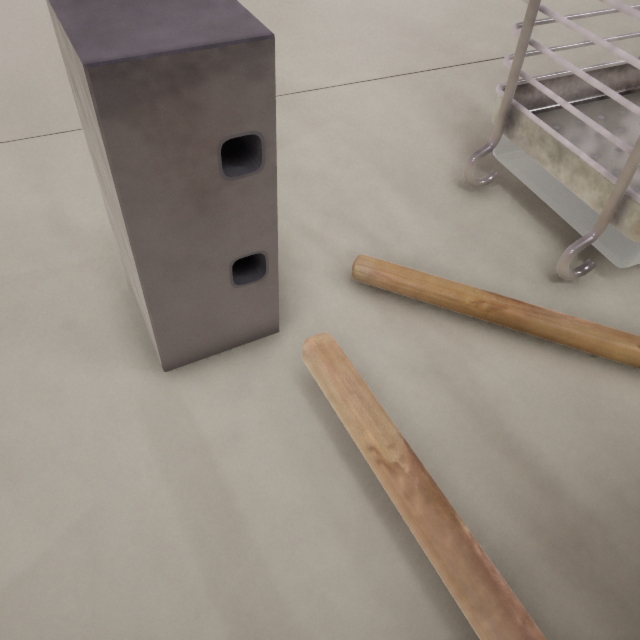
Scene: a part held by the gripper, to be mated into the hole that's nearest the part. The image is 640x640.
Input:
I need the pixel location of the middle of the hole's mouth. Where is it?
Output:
(249,269)

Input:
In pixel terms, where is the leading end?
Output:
(313,342)

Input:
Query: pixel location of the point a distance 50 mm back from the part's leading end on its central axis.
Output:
(451,548)

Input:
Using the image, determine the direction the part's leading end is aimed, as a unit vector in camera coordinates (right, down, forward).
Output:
[-0.47, -0.67, 0.57]

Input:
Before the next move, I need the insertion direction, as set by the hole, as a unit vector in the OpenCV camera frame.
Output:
[-0.46, -0.67, 0.58]

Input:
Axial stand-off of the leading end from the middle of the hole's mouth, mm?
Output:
32.0 mm

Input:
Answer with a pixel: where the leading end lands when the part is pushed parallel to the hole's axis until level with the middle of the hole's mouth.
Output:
(256,254)

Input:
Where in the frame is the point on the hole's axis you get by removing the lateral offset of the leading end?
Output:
(305,358)

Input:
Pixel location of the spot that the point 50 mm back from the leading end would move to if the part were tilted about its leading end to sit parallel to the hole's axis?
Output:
(449,548)

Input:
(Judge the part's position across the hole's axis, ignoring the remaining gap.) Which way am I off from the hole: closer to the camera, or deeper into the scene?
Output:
Closer to the camera.

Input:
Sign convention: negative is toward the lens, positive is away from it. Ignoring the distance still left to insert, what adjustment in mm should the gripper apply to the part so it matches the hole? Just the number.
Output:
3.2

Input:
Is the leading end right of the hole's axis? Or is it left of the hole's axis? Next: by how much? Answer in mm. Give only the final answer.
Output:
Right, 3.5 mm

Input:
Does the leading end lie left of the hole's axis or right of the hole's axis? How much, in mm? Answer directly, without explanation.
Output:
Right, 3.5 mm

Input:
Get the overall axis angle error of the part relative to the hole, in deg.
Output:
1°
